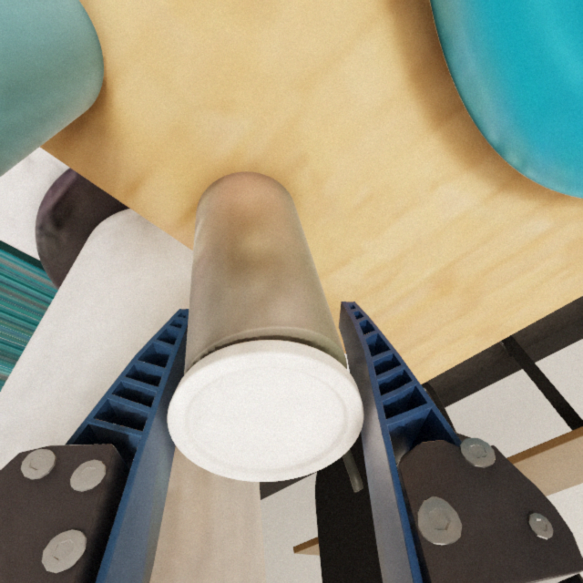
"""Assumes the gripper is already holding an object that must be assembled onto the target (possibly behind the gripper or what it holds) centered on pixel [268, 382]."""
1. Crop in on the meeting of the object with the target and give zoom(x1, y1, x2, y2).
zoom(80, 290, 370, 580)
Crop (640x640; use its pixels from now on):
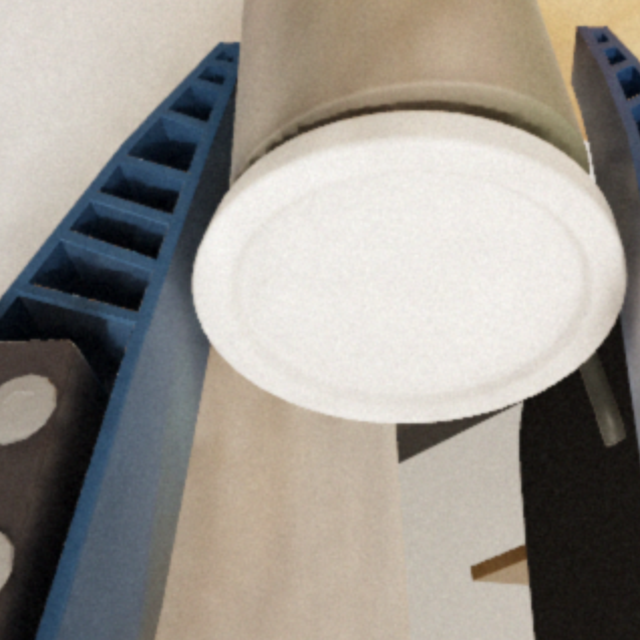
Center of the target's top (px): (416, 205)
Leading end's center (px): (414, 264)
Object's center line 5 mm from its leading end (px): (413, 305)
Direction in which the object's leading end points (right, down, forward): [-0.04, -0.52, 0.85]
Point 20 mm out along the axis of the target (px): (441, 399)
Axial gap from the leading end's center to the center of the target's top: 5.6 mm
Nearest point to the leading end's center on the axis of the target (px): (422, 252)
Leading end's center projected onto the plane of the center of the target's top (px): (408, 217)
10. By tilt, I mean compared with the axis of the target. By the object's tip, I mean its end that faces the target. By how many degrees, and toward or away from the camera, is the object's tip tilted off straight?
10 degrees, away from the camera.
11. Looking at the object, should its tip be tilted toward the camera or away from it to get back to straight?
toward
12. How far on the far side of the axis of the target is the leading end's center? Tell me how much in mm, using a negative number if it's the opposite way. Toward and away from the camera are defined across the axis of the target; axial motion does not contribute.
+2.0
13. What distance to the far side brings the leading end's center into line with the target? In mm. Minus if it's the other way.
-2.0
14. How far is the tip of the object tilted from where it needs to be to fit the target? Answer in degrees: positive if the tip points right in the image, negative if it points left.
+6°
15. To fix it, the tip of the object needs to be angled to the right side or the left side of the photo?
It needs to be angled to the left side.
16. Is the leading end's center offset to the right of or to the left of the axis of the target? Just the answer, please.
Left
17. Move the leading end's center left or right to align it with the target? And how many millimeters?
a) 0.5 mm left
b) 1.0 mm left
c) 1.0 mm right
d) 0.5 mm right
c
